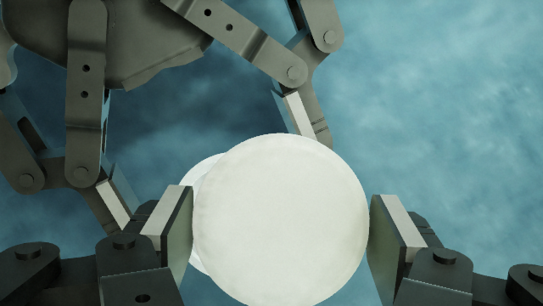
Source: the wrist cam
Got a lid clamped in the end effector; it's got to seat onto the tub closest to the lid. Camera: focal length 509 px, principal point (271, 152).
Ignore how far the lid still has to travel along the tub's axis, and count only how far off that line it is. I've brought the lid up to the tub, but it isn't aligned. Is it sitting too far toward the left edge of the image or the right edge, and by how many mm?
The right edge, 14.9 mm
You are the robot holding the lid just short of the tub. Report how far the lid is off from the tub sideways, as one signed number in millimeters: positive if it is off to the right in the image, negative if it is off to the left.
+14.9 mm
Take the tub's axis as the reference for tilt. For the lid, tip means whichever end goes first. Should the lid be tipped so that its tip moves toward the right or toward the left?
Its tip should move toward the left.
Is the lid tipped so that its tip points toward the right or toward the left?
Its tip points toward the right.
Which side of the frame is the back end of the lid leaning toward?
Left
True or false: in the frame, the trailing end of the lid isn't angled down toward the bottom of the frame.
False
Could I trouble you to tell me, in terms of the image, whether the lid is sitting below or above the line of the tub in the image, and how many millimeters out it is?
Above, 2.1 mm
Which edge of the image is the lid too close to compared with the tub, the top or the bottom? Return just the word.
top
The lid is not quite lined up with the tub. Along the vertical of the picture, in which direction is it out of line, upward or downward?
Upward
